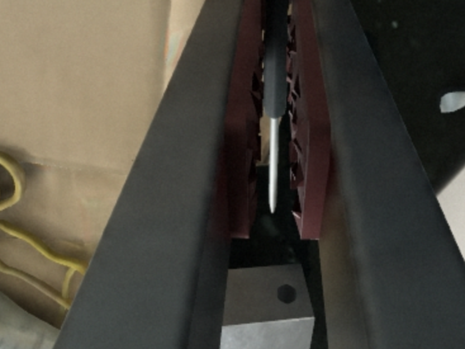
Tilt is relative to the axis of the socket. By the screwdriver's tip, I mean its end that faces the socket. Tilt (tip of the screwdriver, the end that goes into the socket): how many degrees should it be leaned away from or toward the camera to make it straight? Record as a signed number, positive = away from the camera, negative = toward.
-9°
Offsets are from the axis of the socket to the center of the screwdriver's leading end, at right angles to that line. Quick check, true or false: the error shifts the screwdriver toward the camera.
False
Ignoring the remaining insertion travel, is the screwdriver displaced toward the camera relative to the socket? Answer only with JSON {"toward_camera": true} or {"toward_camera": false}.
{"toward_camera": false}
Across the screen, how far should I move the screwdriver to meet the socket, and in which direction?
5.8 mm to the right
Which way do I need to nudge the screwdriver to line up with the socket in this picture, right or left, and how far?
Right, 5.8 mm
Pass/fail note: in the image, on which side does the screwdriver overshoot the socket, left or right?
Left
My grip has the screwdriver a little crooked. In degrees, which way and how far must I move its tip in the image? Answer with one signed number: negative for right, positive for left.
2°
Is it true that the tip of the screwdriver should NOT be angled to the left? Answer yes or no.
no
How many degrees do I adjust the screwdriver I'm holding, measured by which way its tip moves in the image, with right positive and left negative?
-2°
